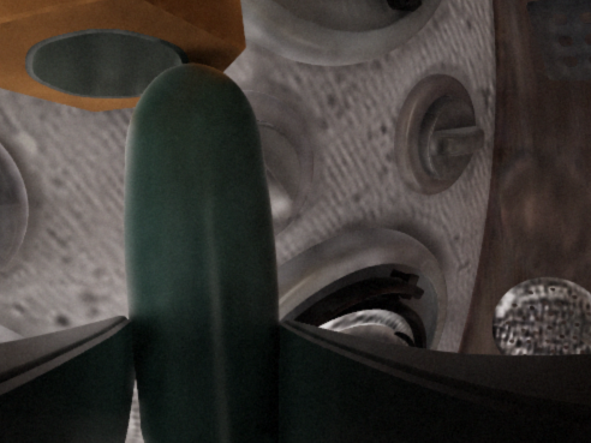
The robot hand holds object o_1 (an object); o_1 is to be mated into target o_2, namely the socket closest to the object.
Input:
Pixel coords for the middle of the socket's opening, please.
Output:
(107, 70)
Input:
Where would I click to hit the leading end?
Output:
(189, 69)
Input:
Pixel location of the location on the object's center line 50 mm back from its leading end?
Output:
(207, 358)
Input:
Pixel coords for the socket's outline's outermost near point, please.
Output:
(98, 32)
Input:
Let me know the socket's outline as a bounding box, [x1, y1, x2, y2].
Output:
[32, 33, 182, 96]
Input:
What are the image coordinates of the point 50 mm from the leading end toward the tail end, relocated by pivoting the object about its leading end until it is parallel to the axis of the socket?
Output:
(206, 353)
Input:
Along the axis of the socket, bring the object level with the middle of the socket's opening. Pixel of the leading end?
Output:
(189, 65)
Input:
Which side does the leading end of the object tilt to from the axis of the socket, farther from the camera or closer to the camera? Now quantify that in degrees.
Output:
farther, 4°
